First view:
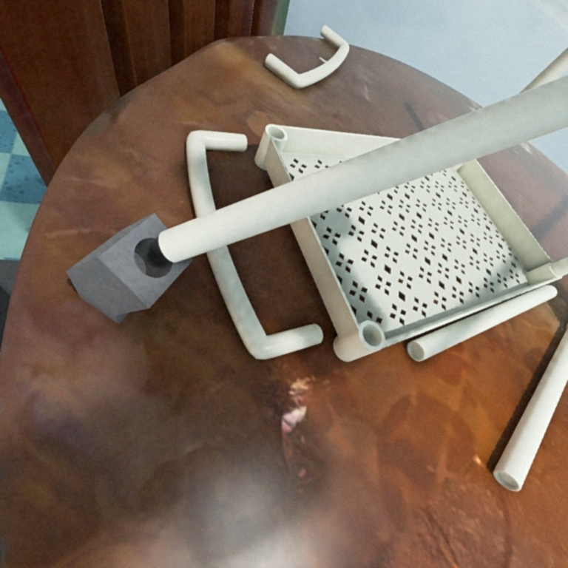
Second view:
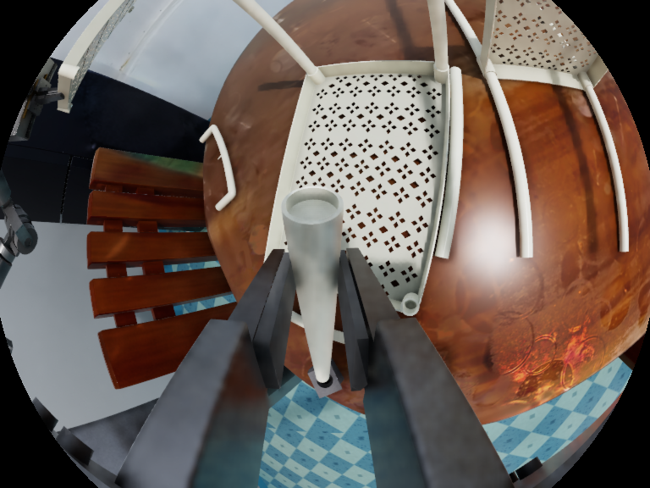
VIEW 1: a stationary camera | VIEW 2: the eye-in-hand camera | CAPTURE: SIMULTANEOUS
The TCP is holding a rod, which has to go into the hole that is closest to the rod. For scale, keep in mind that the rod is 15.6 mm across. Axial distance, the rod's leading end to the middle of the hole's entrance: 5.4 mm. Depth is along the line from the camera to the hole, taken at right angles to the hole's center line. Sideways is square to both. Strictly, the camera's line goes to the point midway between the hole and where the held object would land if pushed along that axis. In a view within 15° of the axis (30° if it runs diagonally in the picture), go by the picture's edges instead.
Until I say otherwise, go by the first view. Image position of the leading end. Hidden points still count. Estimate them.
[170, 246]
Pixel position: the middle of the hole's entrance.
[154, 257]
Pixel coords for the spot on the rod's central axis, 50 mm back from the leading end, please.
[265, 212]
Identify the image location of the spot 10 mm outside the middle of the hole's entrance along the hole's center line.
[166, 253]
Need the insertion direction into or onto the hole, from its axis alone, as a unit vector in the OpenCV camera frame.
[-0.81, 0.16, 0.56]
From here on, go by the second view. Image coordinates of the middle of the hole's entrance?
[324, 380]
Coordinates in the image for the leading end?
[322, 376]
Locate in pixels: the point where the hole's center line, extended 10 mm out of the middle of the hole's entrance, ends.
[325, 382]
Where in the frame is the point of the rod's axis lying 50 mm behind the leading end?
[322, 368]
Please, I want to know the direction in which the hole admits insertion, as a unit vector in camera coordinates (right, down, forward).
[-0.01, 0.39, 0.92]
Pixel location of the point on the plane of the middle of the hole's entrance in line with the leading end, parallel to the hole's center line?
[322, 375]
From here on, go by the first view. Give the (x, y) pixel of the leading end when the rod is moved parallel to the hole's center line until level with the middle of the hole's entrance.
[163, 249]
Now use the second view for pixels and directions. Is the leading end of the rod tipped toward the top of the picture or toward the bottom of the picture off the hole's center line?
down
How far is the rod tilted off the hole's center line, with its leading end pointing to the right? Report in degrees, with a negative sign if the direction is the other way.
1
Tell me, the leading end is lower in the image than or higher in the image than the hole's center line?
higher
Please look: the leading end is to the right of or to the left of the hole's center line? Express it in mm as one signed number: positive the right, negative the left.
-2.7
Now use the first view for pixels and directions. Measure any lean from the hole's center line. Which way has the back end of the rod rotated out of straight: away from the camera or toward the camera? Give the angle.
Away from the camera, 19°
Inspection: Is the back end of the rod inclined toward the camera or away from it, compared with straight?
The back end is inclined 19° away from the camera.
